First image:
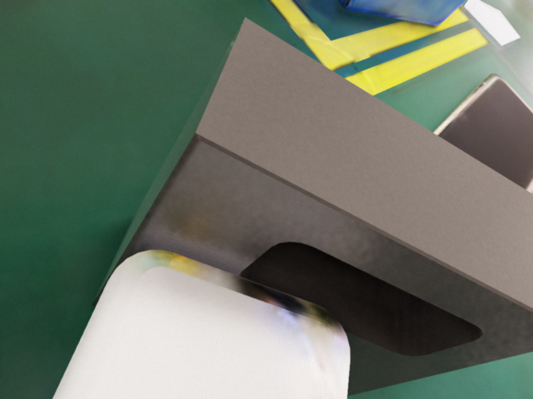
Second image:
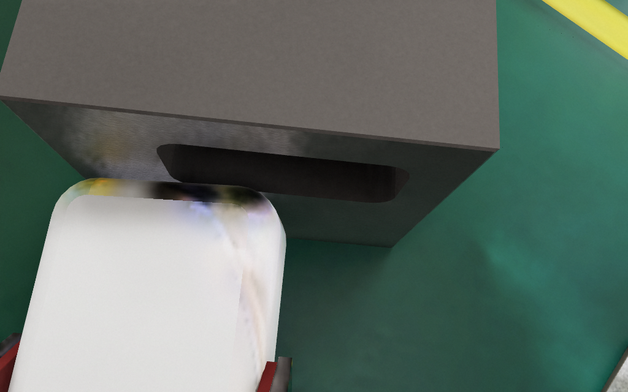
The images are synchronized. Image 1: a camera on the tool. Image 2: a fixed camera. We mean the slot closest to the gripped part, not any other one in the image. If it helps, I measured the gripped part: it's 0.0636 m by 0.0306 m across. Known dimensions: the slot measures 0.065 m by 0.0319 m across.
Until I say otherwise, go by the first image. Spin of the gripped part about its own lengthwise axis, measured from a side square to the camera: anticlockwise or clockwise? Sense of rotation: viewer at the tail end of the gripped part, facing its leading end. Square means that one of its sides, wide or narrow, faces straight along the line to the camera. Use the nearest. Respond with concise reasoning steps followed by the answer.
Across its leading end, its midline runs from (146, 261) to (317, 322)
Square to the camera, that would run from (145, 269) to (323, 316)
So it's rolled about 11° clockwise
=> clockwise
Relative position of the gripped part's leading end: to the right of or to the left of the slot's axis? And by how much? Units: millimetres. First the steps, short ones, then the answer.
Leading end at (234, 292), slot at (358, 307)
Gap along the axis ≈ 2.6 mm
Pushed straight in, it lands at (237, 284)
Its miss has a component of 124.0 px to the left
Scale that way ≈ 3.63 px/mm
Offset = 124.0 / 3.63 = 34.2 mm
=> 34.2 mm left
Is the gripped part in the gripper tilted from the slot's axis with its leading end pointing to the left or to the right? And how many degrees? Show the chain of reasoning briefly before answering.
Leading end at (234, 292)
20 mm back along its center line: (215, 363)
If it were straight, that would be at (215, 363)
The difference has a component of 0.1 px to the right
At about 3.94 px/mm, that's 0.1 / 3.94 = 0.0 mm
Its tail end leans asin(0.0 / 20) = 0° that way
=> 0°
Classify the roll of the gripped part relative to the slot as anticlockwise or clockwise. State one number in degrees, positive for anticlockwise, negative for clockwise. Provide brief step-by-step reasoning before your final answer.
Across its leading end, its midline runs from (146, 261) to (317, 322)
Matched to the slot, that would run from (149, 256) to (311, 325)
So it's rolled about 8° anticlockwise
=> 8
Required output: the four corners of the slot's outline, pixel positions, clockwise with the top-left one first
(229, 281), (286, 234), (495, 334), (410, 359)
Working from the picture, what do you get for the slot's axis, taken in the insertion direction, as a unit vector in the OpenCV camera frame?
[0.20, -0.77, 0.61]
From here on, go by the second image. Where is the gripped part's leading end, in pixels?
(181, 192)
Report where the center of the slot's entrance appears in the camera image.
(283, 176)
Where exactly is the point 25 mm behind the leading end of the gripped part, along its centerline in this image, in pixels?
(167, 275)
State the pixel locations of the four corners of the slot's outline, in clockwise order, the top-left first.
(150, 140), (416, 168), (389, 204), (174, 183)
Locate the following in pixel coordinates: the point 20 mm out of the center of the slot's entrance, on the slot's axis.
(276, 248)
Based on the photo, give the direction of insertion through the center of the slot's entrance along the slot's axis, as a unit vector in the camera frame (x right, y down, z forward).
[0.08, -0.95, 0.30]
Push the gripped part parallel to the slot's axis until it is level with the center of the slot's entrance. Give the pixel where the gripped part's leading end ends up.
(182, 184)
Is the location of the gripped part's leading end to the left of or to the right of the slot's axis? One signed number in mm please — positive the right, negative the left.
-27.9
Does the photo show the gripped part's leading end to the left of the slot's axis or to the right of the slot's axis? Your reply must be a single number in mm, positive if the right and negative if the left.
-27.9
